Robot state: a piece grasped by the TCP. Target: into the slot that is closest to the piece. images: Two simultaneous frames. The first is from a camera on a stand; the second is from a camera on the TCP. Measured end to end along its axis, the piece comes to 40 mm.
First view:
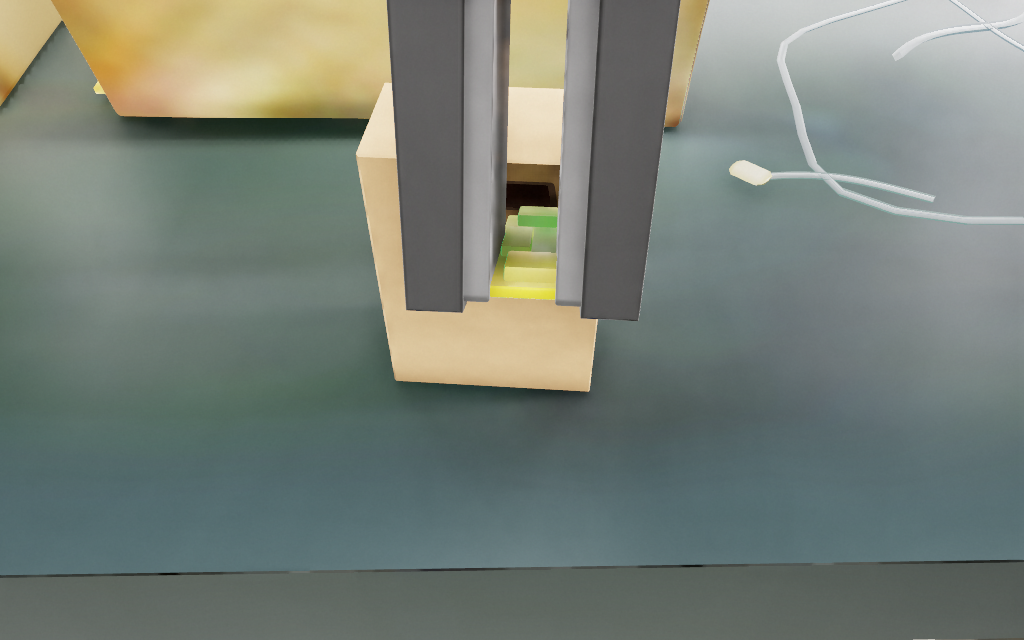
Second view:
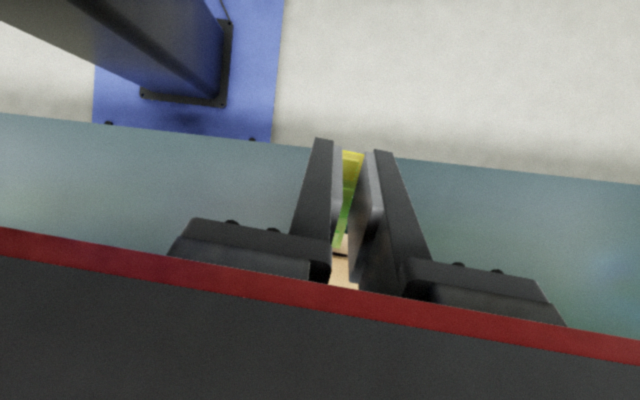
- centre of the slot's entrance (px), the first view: (520, 196)
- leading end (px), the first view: (534, 215)
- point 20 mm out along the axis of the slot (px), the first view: (511, 276)
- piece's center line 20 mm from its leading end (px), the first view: (529, 244)
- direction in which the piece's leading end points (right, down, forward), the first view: [0.06, -0.34, 0.94]
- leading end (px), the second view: (328, 247)
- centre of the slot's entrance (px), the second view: (334, 253)
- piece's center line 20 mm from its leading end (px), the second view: (340, 203)
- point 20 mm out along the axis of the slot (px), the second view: (345, 202)
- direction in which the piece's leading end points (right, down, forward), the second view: [-0.19, 0.84, 0.51]
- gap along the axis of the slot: 0.15 cm
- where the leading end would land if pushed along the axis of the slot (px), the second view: (327, 250)
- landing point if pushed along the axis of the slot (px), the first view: (534, 209)

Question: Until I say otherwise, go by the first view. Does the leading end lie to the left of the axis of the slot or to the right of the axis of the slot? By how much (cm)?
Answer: 0.27 cm right

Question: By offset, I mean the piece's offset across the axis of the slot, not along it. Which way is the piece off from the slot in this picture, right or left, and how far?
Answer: Right, 2.7 mm

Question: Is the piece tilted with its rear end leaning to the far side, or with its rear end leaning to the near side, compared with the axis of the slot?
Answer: near side

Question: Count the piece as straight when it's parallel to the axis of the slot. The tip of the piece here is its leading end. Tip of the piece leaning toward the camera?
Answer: No

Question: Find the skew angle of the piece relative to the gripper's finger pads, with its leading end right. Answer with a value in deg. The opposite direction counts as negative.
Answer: 0.1

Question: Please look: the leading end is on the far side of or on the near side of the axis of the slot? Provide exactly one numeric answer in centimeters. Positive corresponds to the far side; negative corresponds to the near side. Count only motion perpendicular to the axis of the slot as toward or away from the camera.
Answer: 0.25

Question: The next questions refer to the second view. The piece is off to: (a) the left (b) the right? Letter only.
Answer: a

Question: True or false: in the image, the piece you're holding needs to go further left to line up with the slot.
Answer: False

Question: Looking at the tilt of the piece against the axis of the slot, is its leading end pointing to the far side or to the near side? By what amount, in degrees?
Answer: 25.1° to the far side

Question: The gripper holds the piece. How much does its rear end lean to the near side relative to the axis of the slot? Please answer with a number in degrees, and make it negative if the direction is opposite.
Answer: 25.1
